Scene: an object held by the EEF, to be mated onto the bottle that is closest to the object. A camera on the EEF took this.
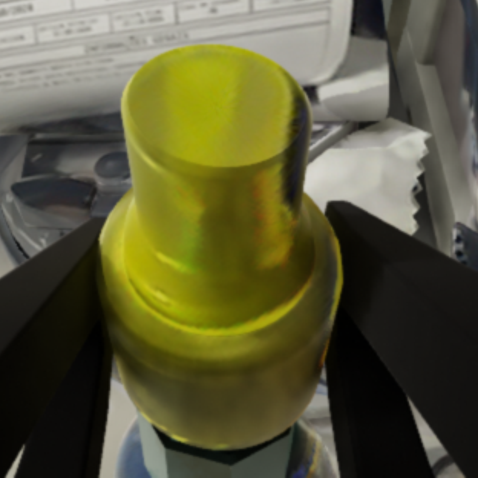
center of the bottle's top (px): [218, 385]
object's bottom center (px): [217, 349]
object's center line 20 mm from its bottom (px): [216, 273]
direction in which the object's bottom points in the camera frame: [0.07, 0.59, 0.80]
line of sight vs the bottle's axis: 30°
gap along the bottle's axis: 5.9 mm
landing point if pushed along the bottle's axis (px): [217, 371]
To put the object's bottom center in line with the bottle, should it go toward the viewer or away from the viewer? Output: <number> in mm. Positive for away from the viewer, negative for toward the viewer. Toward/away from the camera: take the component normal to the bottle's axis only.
-2.2
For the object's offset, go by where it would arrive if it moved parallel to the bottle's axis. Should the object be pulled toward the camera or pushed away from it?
pulled
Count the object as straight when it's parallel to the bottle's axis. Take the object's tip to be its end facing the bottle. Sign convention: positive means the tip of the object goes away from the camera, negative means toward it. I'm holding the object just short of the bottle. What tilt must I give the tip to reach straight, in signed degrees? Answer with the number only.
-7
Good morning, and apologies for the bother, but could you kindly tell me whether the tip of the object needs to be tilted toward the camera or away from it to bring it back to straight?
Toward
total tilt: 7°
